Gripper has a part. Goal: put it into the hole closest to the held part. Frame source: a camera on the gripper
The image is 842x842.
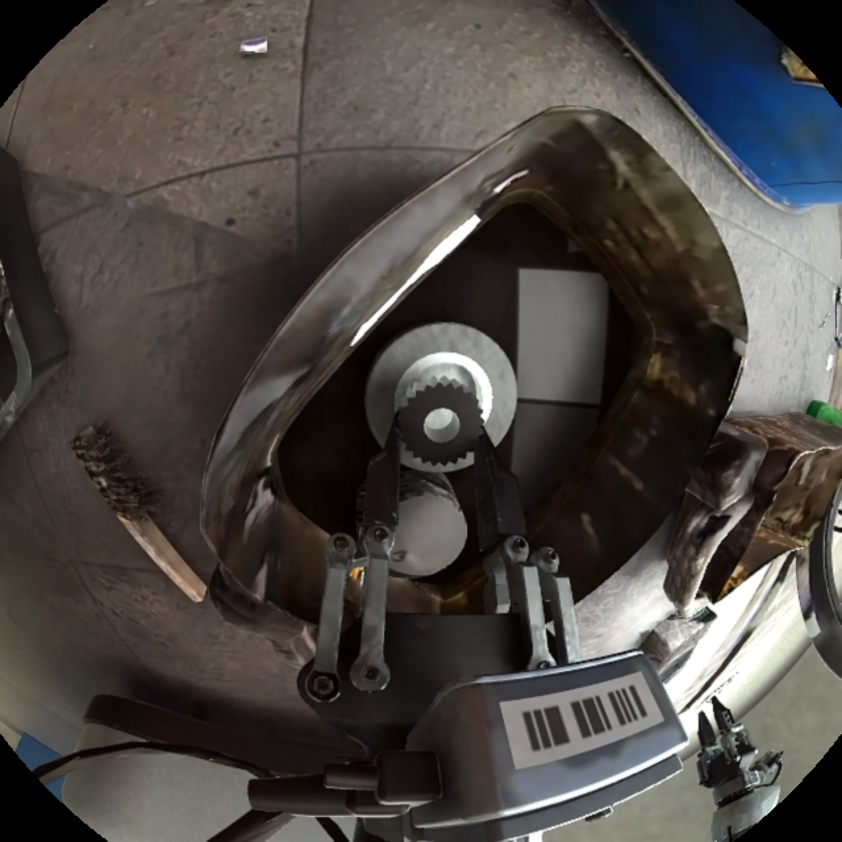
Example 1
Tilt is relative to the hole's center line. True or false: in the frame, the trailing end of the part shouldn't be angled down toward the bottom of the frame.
False

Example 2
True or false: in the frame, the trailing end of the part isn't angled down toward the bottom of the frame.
True

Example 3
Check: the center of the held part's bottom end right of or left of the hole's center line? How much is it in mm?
left, 7.1 mm

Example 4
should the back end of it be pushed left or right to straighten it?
right

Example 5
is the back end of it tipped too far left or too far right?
left
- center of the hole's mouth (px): (444, 402)
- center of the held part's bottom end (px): (437, 413)
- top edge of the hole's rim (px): (445, 362)
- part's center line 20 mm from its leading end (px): (441, 425)
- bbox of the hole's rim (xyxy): [404, 362, 483, 439]
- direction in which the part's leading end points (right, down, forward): [-0.06, -0.27, 0.96]
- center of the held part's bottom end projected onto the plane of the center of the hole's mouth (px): (431, 404)
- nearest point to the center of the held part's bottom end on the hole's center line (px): (451, 410)
